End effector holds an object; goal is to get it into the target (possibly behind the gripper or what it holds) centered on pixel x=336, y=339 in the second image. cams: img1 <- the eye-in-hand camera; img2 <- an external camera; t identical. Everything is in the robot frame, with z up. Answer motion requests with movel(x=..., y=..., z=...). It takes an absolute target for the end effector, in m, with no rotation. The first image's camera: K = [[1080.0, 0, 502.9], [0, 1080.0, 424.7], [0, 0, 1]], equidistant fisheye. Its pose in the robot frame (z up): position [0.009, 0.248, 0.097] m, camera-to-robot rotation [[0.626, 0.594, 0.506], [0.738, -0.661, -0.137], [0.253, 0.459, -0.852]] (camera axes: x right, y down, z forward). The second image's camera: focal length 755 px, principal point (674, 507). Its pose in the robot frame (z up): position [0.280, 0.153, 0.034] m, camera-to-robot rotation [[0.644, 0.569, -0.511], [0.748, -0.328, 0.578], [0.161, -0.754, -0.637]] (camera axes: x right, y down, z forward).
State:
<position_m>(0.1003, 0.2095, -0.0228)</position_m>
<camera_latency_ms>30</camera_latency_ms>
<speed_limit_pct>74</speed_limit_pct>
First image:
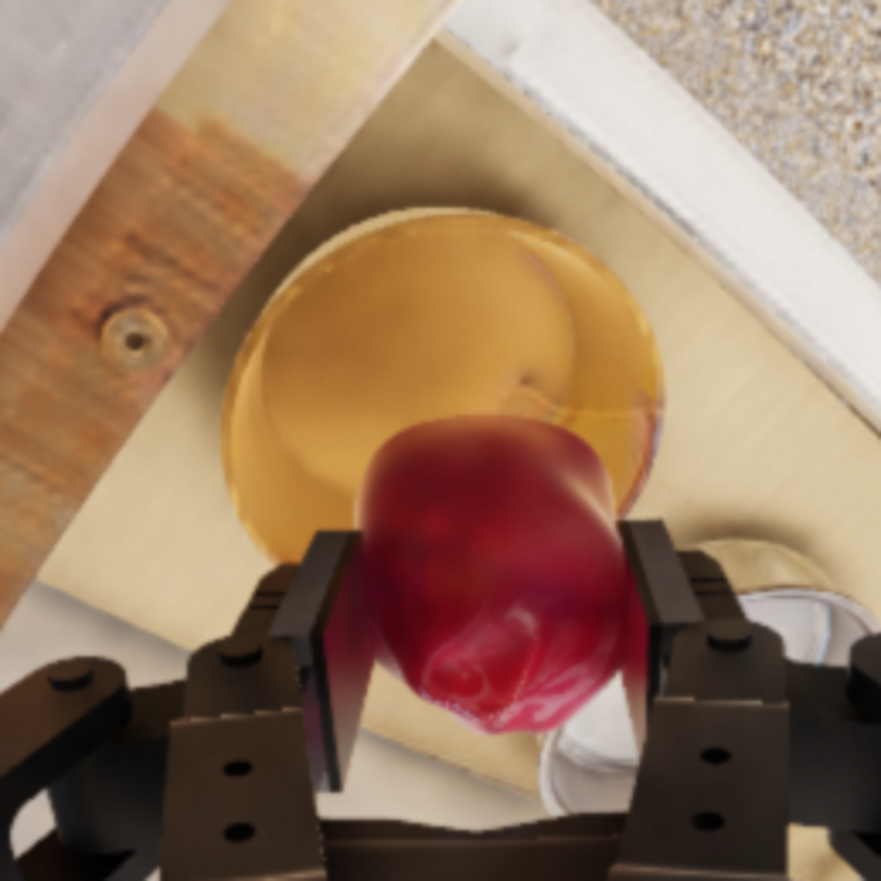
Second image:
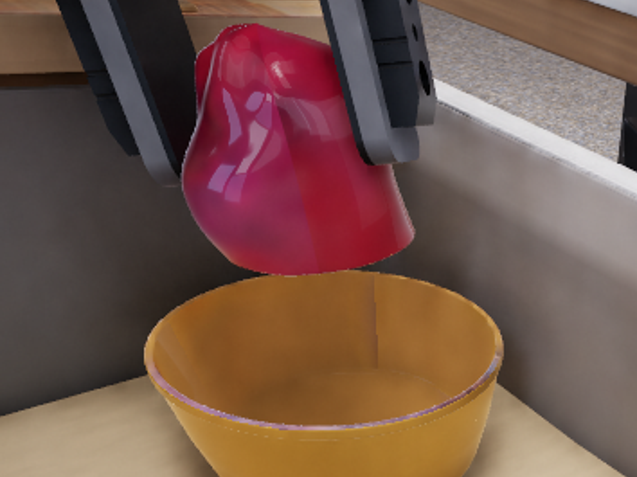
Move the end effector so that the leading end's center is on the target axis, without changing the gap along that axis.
movel(x=0.0999, y=0.2107, z=-0.0228)
